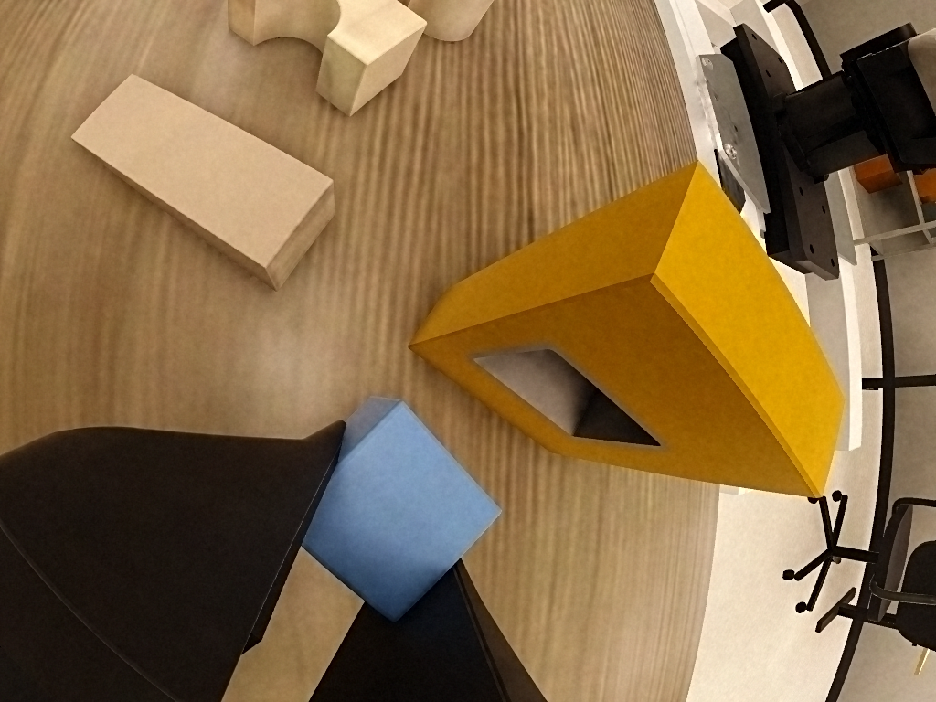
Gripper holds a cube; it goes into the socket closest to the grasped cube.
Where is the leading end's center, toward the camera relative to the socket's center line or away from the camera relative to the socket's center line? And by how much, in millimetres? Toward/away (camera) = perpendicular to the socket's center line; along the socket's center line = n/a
1.7 mm toward
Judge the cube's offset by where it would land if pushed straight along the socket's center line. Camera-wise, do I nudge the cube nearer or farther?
farther
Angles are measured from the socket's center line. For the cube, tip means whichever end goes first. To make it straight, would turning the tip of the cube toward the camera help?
Yes
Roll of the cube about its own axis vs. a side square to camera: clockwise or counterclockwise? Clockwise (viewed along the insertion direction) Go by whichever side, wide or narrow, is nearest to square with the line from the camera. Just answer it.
Clockwise
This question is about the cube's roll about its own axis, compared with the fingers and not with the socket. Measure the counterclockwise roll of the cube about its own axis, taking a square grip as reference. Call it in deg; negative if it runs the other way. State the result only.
-1
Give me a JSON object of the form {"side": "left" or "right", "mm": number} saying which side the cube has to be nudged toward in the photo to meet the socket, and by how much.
{"side": "right", "mm": 19.2}
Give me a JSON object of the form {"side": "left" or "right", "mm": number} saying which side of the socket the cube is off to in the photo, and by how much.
{"side": "left", "mm": 19.2}
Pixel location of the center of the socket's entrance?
(564, 401)
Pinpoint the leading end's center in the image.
(431, 450)
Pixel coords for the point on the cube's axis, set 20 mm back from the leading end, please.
(362, 517)
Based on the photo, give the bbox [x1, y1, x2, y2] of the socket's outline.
[471, 347, 664, 448]
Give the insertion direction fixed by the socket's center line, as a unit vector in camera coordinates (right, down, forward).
[0.51, -0.81, 0.29]
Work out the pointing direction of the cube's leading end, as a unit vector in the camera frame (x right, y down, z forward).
[0.68, -0.64, 0.35]
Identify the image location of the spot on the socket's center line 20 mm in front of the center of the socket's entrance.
(520, 481)
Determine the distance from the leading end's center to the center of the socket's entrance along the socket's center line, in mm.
23.9
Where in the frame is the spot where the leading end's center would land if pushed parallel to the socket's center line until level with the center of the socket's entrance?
(489, 356)
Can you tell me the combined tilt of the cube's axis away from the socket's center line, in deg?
14
